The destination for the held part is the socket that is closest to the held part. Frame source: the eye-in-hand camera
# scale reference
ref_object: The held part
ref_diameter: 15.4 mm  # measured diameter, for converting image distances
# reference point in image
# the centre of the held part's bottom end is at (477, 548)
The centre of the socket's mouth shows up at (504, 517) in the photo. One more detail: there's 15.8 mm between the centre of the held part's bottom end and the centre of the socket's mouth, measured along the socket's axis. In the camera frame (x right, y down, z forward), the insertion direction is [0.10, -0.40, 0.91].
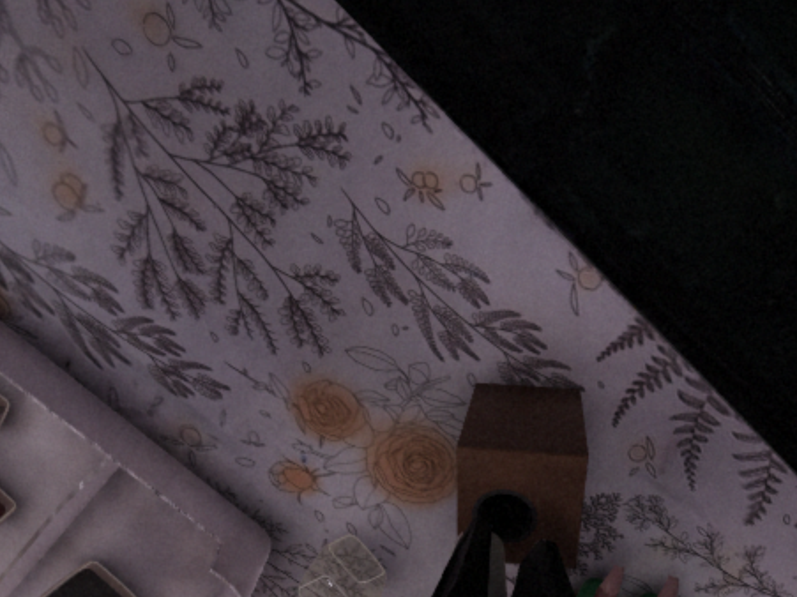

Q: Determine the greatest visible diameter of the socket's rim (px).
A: 56 px
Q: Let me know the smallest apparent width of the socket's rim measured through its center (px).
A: 45 px
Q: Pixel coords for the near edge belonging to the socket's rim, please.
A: (508, 494)
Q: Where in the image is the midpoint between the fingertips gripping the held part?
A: (486, 574)
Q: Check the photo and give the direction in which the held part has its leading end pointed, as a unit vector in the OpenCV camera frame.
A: [-0.02, -0.39, 0.92]
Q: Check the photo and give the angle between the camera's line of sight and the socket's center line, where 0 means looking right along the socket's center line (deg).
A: 37°
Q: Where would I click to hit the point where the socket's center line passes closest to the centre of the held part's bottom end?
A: (500, 550)
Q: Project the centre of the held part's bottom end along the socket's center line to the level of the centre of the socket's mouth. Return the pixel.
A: (483, 515)
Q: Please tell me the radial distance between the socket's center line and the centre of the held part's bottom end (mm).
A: 6.7 mm
